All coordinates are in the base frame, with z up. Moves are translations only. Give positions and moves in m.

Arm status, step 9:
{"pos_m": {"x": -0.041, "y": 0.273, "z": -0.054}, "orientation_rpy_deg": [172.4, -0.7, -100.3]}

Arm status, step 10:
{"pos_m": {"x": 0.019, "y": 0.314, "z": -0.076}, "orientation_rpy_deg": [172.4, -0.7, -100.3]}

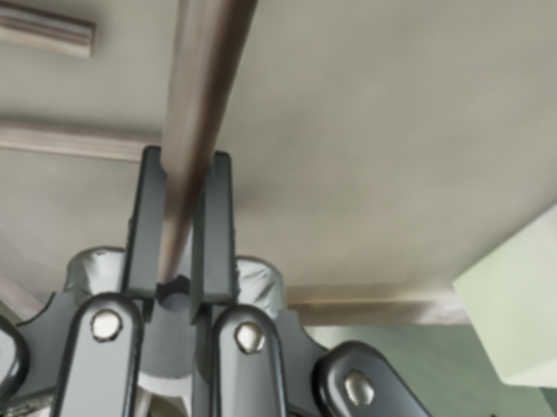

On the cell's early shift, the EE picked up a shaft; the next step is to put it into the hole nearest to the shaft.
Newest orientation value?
[172.4, -0.7, -100.3]
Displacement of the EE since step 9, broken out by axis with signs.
{"x": 0.060, "y": 0.041, "z": -0.022}
